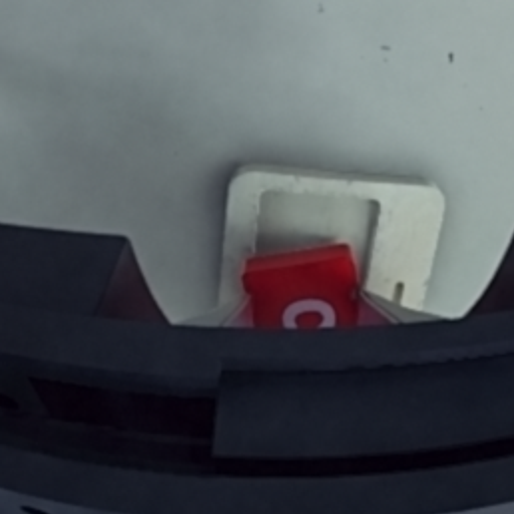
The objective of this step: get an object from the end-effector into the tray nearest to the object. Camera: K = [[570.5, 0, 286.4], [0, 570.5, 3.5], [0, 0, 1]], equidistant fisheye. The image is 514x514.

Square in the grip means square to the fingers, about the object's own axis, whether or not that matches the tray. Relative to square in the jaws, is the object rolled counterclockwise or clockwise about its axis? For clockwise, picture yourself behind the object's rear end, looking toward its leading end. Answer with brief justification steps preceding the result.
Across its leading end, its midline runs from [253, 302] to [358, 286]
Square in the fingers, that would run from [252, 295] to [359, 293]
So it's rolled about 10° counterclockwise
=> Counterclockwise
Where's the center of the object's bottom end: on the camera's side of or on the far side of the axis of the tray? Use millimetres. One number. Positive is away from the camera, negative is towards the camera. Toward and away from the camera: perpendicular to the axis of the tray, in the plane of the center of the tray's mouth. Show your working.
Leading end at [305, 295], tray at [306, 298]
Gap along the axis ≈ 0.6 mm
Pushed straight in, it lands at [305, 294]
Its miss has a component of 4.1 px towards the camera
Scale that way ≈ 2.72 px/mm
Offset = 4.1 / 2.72 = 1.5 mm
=> -1.5
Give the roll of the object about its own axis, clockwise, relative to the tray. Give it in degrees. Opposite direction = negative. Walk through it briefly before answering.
Across its leading end, its midline runs from [253, 302] to [358, 286]
Matched to the tray, that would run from [252, 289] to [358, 298]
So it's rolled about 17° counterclockwise
=> -17
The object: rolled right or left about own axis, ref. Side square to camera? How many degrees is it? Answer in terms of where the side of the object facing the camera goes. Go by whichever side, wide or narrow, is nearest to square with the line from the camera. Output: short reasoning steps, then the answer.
Across its leading end, its midline runs from [253, 302] to [358, 286]
Square to the camera, that would run from [252, 296] to [359, 291]
So it's rolled about 8° left
=> 8° left
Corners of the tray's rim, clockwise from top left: [260, 188], [382, 199], [345, 385], [239, 376]
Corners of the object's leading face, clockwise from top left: [242, 258], [350, 240], [365, 327], [264, 343]
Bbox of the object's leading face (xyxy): [242, 240, 365, 343]
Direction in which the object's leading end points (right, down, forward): [0.01, -0.05, 1.00]
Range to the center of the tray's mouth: 17.7 cm
